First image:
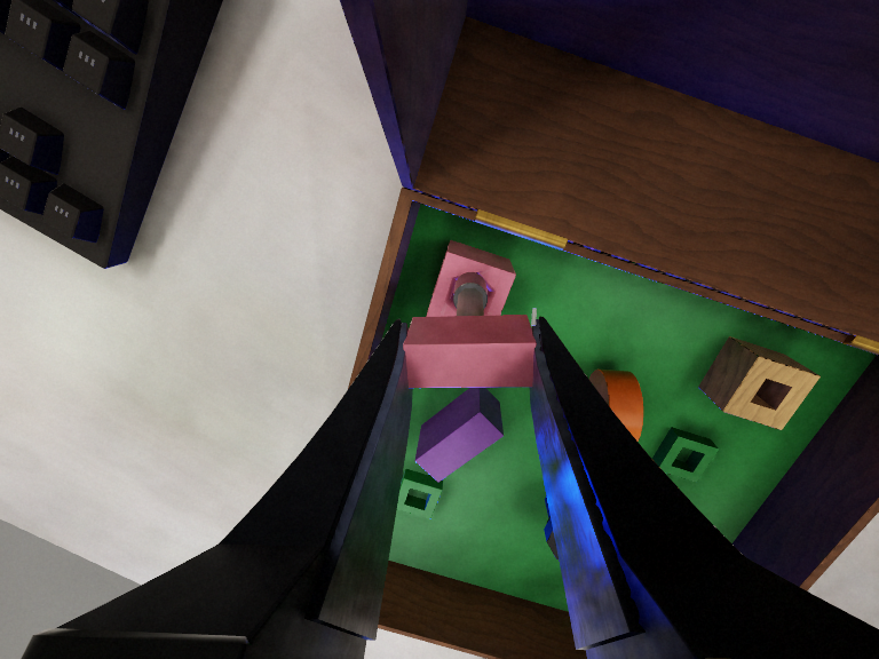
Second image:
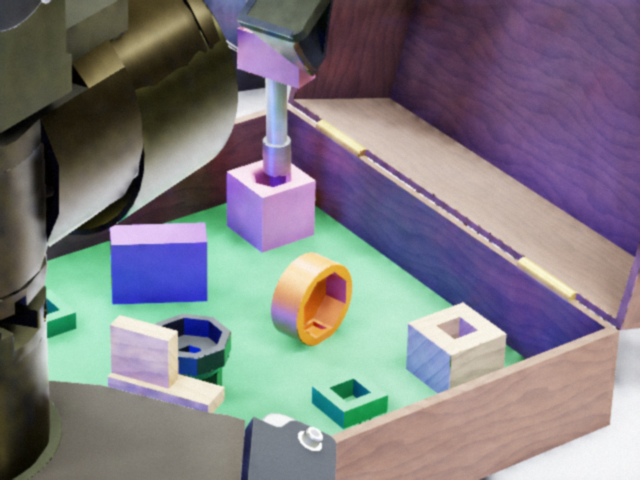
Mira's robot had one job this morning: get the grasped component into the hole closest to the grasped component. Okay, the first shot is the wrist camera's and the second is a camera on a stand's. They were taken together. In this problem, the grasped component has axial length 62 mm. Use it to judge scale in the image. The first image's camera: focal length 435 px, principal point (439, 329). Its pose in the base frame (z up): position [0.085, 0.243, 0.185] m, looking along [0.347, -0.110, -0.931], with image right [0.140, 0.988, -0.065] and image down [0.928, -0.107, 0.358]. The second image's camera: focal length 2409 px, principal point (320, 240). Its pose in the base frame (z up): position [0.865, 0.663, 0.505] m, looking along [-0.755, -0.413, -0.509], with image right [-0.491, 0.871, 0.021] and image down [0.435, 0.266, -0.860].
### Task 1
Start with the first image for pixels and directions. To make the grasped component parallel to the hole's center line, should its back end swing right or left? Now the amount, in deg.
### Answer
right, 0.3°
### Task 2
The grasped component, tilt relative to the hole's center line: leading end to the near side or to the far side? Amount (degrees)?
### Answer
near side, 1.5°
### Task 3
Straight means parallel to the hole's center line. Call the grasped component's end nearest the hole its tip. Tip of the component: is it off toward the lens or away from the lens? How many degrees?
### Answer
Toward the lens, 1.5°
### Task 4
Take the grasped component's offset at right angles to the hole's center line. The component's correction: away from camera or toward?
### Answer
Away from the camera.
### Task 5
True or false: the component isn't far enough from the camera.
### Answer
True
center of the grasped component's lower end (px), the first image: (470, 287)
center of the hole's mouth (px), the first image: (470, 296)
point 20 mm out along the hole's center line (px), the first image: (470, 314)
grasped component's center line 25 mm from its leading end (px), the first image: (470, 311)
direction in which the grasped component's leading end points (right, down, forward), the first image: [0.07, -0.38, 0.92]
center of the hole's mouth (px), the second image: (271, 175)
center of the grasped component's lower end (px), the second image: (277, 170)
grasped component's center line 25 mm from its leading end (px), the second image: (276, 115)
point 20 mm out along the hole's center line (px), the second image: (271, 132)
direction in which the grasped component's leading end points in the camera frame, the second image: [0.00, 0.85, 0.52]
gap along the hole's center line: 1 mm
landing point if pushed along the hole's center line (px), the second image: (277, 172)
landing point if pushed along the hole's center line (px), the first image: (470, 286)
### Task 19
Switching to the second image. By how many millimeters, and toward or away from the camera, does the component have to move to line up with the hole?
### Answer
3 mm toward the camera.
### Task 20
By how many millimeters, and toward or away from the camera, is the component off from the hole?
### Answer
3 mm away from the camera.
